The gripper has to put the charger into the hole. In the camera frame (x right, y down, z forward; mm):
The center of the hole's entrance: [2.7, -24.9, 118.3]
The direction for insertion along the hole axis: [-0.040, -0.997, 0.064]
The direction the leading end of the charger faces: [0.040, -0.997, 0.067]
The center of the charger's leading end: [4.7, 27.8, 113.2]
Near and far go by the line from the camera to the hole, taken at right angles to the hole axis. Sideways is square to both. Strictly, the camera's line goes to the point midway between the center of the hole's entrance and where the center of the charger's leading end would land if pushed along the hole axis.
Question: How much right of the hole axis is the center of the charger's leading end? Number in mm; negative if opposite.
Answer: -0.1
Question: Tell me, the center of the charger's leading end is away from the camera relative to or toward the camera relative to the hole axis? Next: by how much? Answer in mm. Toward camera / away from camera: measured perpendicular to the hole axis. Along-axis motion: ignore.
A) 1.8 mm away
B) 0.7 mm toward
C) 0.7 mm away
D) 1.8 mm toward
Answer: D
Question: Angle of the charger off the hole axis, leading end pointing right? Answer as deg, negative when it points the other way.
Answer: 5
